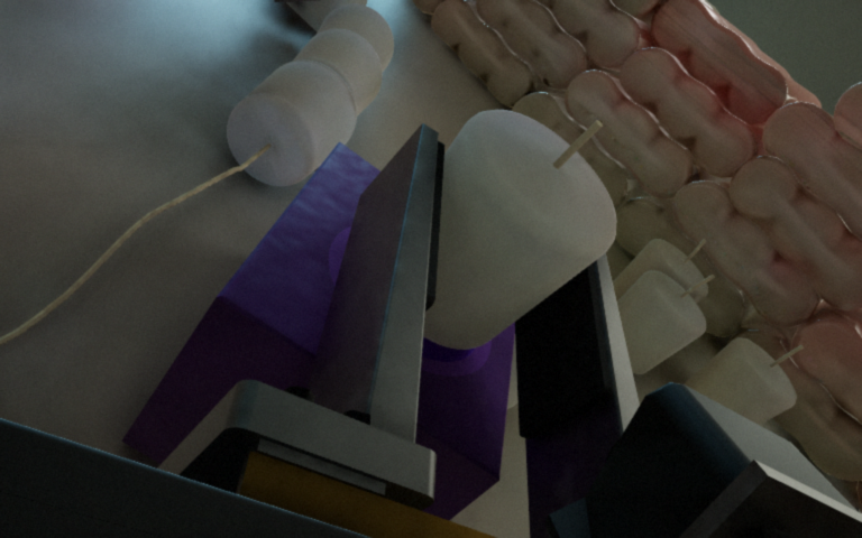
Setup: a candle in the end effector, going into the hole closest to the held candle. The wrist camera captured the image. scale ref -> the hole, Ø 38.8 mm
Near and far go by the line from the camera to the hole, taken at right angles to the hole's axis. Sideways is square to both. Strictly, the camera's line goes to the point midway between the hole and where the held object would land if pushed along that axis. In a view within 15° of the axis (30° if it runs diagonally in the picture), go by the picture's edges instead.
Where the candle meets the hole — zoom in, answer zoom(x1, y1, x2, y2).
zoom(200, 70, 610, 480)
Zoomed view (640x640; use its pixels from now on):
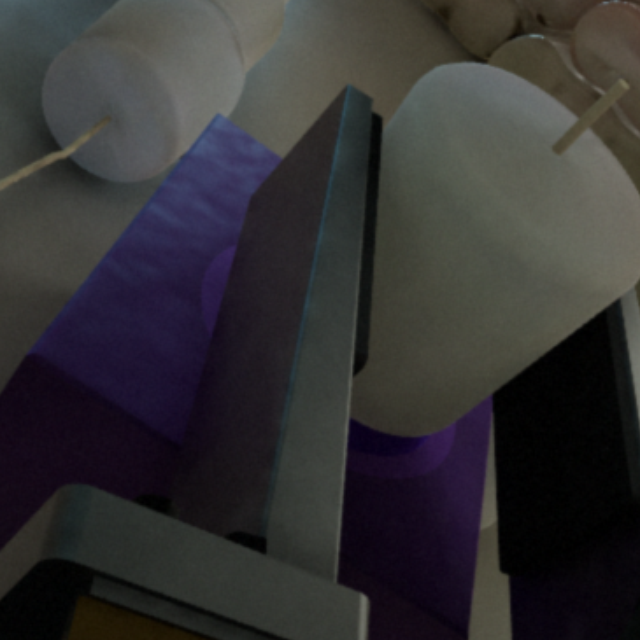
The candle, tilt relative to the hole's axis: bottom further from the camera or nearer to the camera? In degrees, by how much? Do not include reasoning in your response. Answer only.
8 degrees further
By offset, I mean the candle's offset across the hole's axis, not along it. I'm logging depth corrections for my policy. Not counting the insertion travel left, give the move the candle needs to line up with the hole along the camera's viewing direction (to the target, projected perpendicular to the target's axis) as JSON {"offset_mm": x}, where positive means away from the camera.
{"offset_mm": -2}
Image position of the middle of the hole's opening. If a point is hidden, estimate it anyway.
(334, 352)
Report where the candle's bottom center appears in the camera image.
(370, 345)
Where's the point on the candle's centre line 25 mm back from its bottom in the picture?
(466, 245)
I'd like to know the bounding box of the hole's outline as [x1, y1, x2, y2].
[224, 259, 435, 455]
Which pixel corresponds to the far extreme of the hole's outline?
(377, 306)
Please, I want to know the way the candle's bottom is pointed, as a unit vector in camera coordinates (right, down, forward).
[-0.53, 0.58, 0.62]
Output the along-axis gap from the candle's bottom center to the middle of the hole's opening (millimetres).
4
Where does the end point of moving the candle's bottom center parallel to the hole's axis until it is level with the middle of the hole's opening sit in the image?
(355, 362)
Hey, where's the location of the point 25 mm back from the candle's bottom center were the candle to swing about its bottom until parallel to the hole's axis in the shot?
(471, 234)
